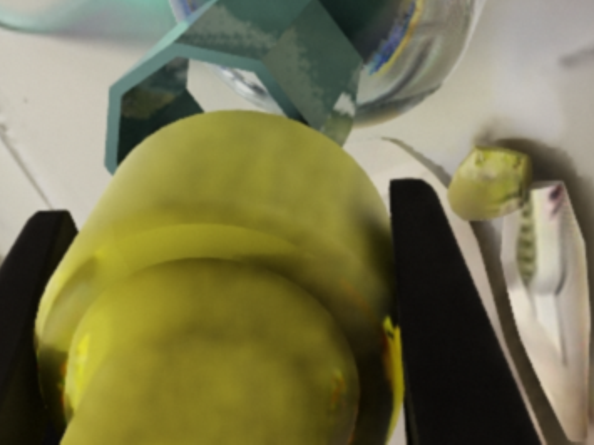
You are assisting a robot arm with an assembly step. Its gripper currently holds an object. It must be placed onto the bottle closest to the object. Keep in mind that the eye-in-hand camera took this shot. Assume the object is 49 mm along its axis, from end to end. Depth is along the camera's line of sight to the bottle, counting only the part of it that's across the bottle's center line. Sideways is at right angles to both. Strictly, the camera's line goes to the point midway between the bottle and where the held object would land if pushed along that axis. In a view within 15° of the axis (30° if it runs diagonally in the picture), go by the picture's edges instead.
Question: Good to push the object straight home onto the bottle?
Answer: Not yet. Swing the object's rear end 6° left and 11° away from the camera, pivoting on its leading end. Shift the object 8.7 mm left and 1.3 mm toward the camera. Then guide it straight on.
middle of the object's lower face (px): (244, 252)
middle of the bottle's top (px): (206, 150)
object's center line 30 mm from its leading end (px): (201, 423)
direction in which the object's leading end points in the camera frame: [0.16, -0.23, 0.96]
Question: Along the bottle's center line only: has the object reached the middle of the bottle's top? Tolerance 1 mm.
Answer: no
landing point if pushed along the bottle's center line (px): (270, 209)
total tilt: 13°
